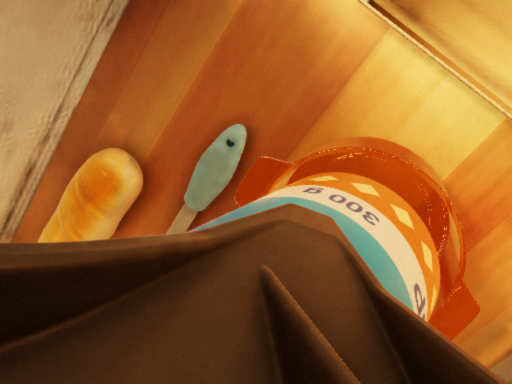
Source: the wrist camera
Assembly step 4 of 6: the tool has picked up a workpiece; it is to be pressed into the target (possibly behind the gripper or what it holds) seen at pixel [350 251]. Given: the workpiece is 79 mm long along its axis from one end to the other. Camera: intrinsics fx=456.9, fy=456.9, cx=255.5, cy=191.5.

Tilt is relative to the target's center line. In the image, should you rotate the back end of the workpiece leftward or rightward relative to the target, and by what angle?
Rightward, 12°

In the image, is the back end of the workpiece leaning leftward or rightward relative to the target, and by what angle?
Leftward, 12°

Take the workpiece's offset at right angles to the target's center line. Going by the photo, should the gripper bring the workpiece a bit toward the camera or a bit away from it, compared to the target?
A bit away from the camera, 5.7 mm.

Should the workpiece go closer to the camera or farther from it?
Farther
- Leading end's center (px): (340, 264)
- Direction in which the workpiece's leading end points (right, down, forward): [0.50, -0.22, 0.84]
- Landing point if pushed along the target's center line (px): (349, 237)
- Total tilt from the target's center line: 12°
